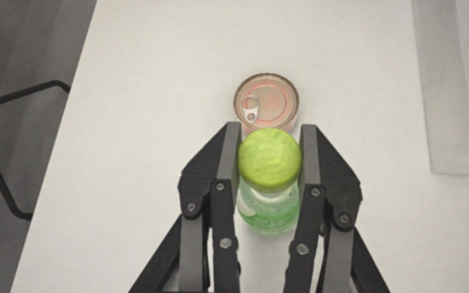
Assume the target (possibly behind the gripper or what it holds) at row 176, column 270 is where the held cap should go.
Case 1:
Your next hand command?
Swing the held cap's back end 5° down in the image, pivoting on its lower end. Shift the held cap 6.0 mm up in the image. Then push it straight on.
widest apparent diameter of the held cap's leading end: 62 px
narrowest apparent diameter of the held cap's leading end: 58 px
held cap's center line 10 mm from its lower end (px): [269, 156]
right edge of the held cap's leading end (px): [300, 162]
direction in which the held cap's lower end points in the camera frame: [0.11, 0.39, 0.91]
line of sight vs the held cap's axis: 20°
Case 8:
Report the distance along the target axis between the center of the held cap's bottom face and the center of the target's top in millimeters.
Unclear when looking along the axis: probably 40 to 62 mm. A look from the side would settle it.
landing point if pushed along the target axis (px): [270, 185]
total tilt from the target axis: 5°
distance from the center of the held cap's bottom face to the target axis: 6.0 mm
